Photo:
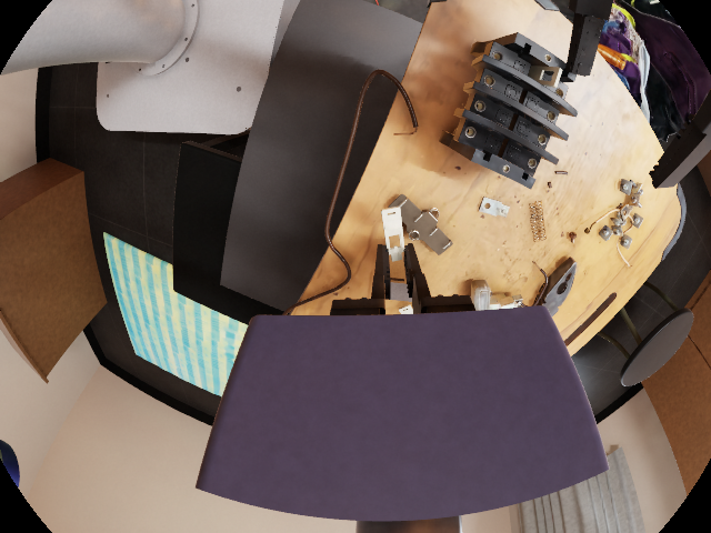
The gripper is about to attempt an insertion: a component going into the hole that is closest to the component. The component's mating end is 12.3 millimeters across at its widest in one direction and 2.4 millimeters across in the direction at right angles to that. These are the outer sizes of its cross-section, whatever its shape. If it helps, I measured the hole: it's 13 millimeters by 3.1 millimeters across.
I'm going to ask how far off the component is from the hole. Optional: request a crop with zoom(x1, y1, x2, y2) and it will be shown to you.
zoom(350, 190, 470, 310)
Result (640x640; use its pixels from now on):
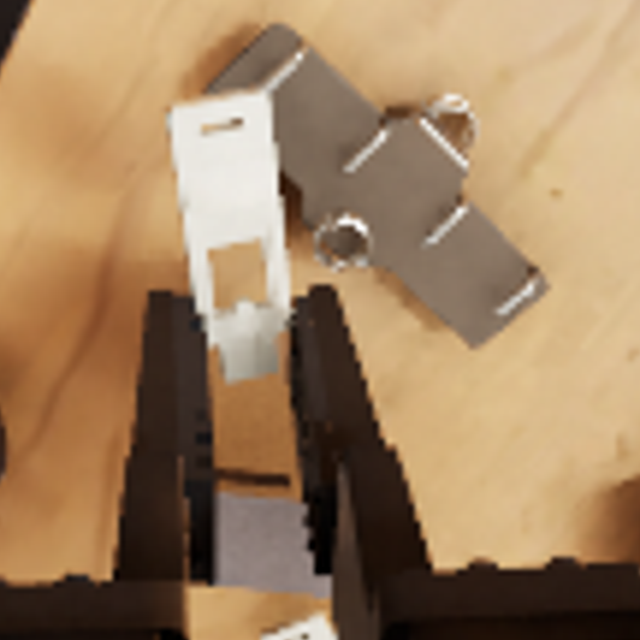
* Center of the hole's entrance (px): [242, 477]
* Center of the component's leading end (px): [250, 374]
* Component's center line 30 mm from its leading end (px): [225, 167]
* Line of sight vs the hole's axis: 55°
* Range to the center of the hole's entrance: 19.8 cm
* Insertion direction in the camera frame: [-0.06, 0.83, 0.55]
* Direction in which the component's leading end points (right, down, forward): [0.18, 0.82, 0.54]
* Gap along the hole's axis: 12.7 mm
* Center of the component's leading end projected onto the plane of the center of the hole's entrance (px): [237, 453]
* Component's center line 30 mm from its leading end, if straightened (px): [282, 165]

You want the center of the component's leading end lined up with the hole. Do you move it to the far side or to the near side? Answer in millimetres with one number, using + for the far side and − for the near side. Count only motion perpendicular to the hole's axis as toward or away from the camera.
-5.4

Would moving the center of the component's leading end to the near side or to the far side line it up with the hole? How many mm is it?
Near side, 5.4 mm

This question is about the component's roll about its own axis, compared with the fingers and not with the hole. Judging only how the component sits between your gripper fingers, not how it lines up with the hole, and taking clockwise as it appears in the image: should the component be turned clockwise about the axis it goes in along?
Yes

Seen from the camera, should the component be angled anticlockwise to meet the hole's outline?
No
